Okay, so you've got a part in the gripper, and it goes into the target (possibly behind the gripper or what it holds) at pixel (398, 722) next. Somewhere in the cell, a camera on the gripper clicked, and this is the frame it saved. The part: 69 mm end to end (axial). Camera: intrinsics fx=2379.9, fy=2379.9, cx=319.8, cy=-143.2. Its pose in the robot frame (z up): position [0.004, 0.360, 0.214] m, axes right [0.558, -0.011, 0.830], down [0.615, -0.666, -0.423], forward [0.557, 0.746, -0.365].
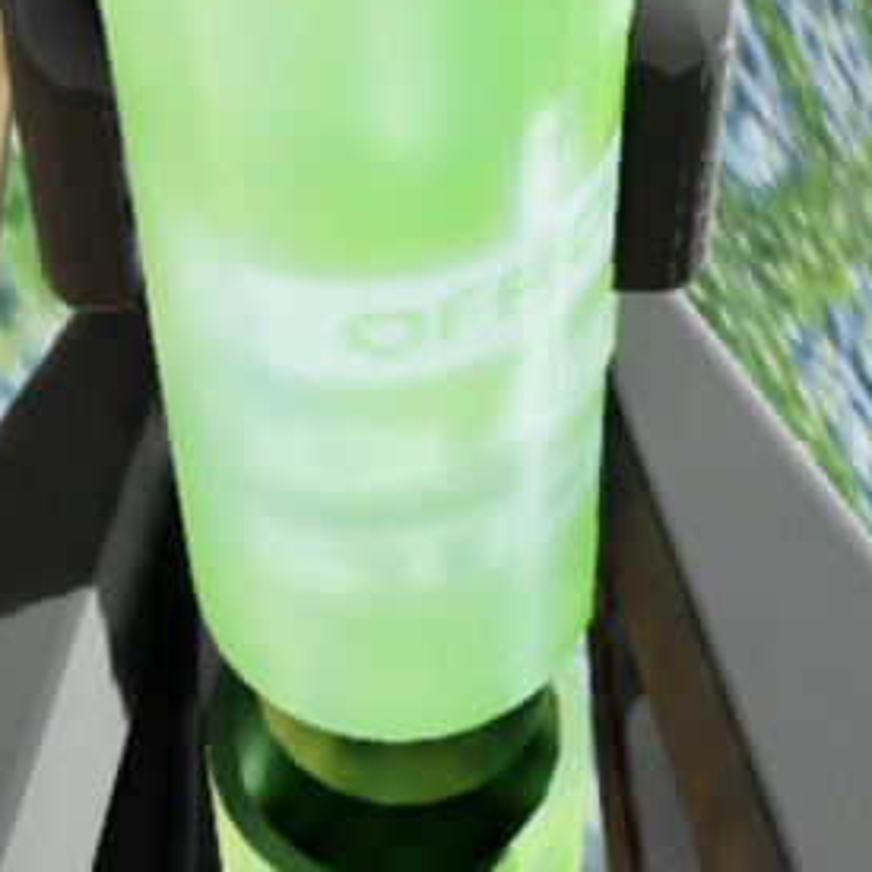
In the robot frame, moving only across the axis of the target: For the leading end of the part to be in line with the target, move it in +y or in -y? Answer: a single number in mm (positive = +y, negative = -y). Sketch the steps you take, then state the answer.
Move right ≈ -0.3 mm, along [0.53, -0.01, 0.85]
Move away from the camera ≈ -1.8 mm, along [0.01, 1.00, 0.01]
y: -0.3 × -0.01 + -1.8 × 1.0 = -1.8 mm
So: -1.8
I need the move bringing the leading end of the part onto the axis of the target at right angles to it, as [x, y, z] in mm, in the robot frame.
[-0.2, -1.8, -0.3]
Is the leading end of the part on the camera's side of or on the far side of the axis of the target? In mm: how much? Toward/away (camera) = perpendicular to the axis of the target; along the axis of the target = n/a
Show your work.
Leading end at (403,659), target at (398,722)
Gap along the axis ≈ 2.8 mm
Pushed straight in, it lands at (404,688)
Its miss has a component of 34.3 px away from the camera
Scale that way ≈ 18.8 px/mm
Offset = 34.3 / 18.8 = 1.8 mm
So: 1.8 mm to the far side
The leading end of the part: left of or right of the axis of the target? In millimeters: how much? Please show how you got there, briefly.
Leading end at (403,659), target at (398,722)
Gap along the axis ≈ 2.8 mm
Pushed straight in, it lands at (404,688)
Its miss has a component of 6.8 px right
Scale that way ≈ 20.18 px/mm
Offset = 6.8 / 20.18 = 0.3 mm
So: 0.3 mm right
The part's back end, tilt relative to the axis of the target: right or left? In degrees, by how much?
1° left
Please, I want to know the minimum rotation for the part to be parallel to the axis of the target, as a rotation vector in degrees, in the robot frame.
[-1, 1, -1]
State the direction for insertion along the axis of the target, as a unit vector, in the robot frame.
[0.85, 0.00, -0.53]
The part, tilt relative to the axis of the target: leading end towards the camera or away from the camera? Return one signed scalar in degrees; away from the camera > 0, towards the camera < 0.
+1
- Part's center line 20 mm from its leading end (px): (391,426)
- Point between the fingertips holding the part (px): (380,347)
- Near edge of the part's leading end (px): (407,805)
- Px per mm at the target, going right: 20.3
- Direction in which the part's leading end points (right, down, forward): [0.05, 0.73, 0.68]
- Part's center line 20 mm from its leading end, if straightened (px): (397,419)
